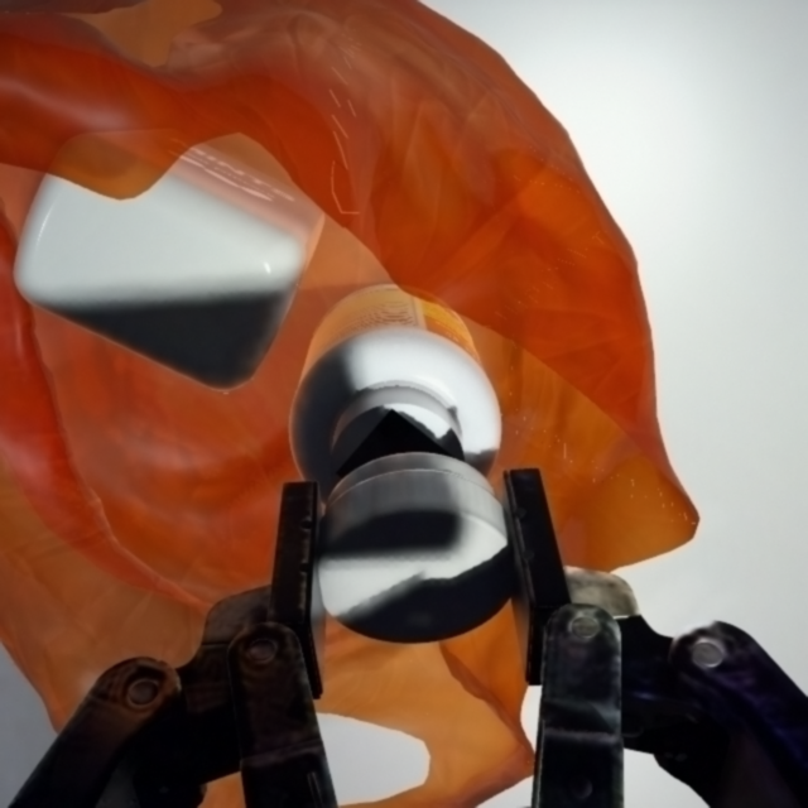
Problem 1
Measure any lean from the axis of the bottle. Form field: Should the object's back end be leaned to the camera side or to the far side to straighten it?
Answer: The back end should be leaned 20.8° to the camera side.
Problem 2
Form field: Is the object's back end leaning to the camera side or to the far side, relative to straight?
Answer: The back end leans 20.8° to the far side.
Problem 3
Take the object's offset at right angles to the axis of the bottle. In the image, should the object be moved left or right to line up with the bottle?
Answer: Left
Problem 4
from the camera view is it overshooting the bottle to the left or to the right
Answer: to the right
